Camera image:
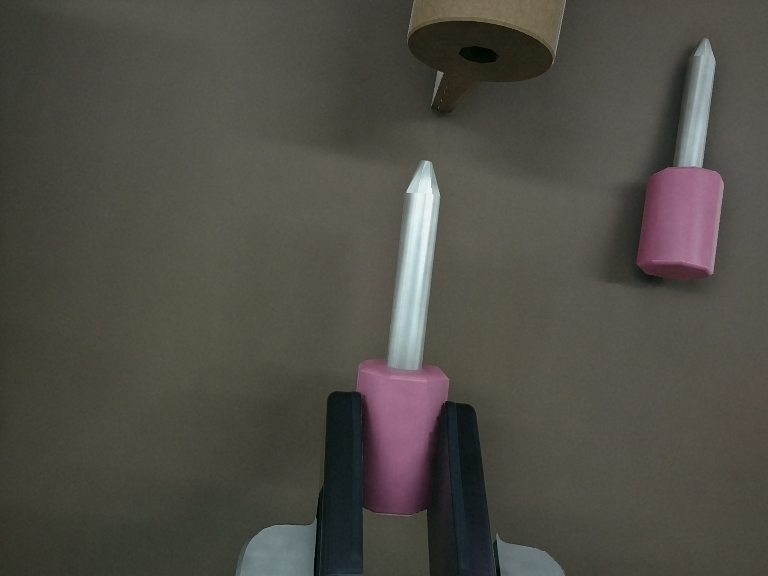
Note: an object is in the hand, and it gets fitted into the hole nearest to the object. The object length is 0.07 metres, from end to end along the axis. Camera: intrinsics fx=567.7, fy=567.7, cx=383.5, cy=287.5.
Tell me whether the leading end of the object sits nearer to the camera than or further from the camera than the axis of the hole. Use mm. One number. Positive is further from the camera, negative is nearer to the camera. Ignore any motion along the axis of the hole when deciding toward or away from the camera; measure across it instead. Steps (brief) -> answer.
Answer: Leading end at (425, 161), hole at (478, 55)
Gap along the axis ≈ 23.8 mm
Pushed straight in, it lands at (447, 44)
Its miss has a component of 5.8 px nearer to the camera
Scale that way ≈ 1.99 px/mm
Offset = 5.8 / 1.99 = 2.9 mm
Answer: -2.9
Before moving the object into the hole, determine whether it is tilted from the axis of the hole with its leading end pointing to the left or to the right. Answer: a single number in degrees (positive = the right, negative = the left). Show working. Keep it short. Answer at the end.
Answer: Leading end at (425, 161)
50 mm back along its center line: (399, 403)
If it were straight, that would be at (381, 401)
The difference has a component of 18.5 px to the right
At about 4.86 px/mm, that's 18.5 / 4.86 = 3.8 mm
Its tail end leans asin(3.8 / 50) = 4° that way, so its leading end points to the left
Answer: -4
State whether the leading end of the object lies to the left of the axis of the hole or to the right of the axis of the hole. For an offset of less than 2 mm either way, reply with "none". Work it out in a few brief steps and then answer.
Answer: Leading end at (425, 161), hole at (478, 55)
Gap along the axis ≈ 23.8 mm
Pushed straight in, it lands at (447, 44)
Its miss has a component of 32.6 px to the left
Scale that way ≈ 4.91 px/mm
Offset = 32.6 / 4.91 = 6.6 mm
Answer: Left
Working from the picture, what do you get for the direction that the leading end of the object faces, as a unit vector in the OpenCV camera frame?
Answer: [0.11, -0.99, -0.04]
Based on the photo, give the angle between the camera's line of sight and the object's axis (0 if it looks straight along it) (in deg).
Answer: 79 degrees
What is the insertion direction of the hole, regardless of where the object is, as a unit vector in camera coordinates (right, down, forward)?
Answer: [0.18, -0.98, -0.03]
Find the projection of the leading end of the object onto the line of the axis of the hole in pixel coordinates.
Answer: (457, 169)
